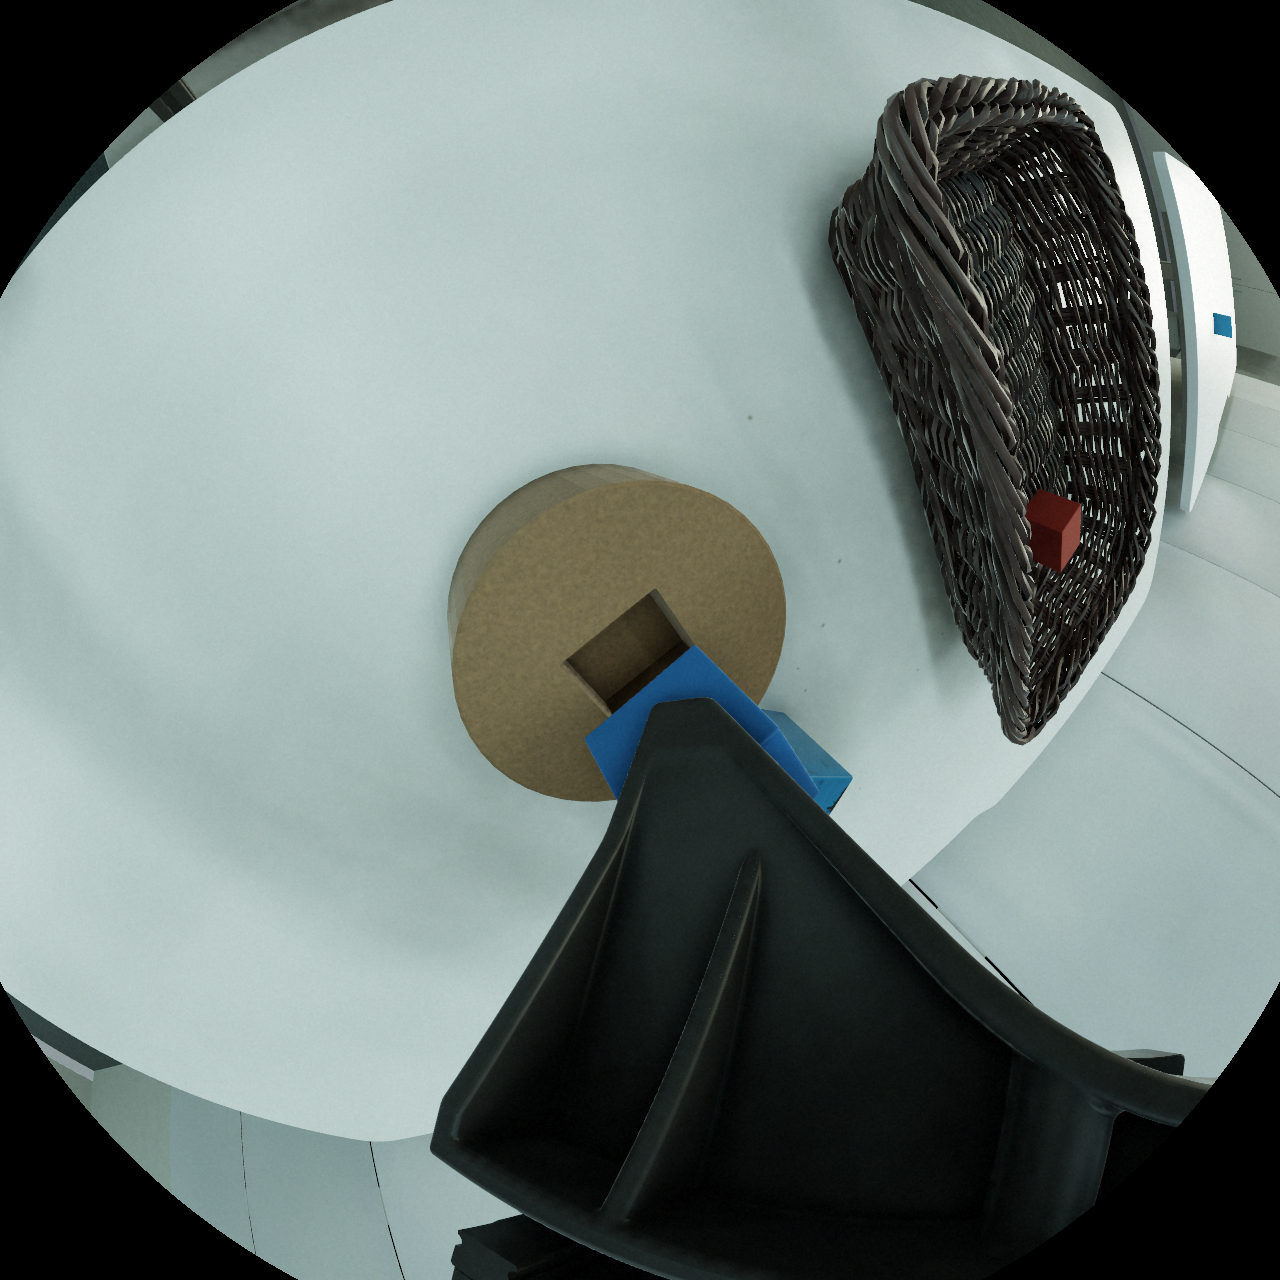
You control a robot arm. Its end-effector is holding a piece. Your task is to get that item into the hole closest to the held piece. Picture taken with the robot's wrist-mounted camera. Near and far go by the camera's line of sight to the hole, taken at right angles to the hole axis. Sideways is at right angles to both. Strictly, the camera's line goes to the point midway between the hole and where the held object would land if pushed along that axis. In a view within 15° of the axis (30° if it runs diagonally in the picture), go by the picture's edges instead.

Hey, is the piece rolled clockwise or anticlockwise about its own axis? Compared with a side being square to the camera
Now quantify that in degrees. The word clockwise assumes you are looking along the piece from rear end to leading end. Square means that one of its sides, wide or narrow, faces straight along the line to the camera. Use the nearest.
anticlockwise, 5 degrees
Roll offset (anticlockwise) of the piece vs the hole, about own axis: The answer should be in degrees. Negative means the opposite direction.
2
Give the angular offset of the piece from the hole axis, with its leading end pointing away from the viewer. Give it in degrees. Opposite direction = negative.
-5
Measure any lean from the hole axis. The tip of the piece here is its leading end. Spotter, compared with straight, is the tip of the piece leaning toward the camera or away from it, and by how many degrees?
Toward the camera, 5°
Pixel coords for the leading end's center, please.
[672, 725]
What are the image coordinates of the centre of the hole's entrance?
[638, 665]
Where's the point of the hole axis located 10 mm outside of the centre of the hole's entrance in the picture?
[653, 684]
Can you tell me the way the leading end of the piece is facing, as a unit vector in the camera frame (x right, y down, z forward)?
[-0.41, -0.47, 0.78]
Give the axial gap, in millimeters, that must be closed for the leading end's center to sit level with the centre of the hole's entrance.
27 mm
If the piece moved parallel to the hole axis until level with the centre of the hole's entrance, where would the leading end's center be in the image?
[629, 669]
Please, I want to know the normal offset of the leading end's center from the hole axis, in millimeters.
3 mm
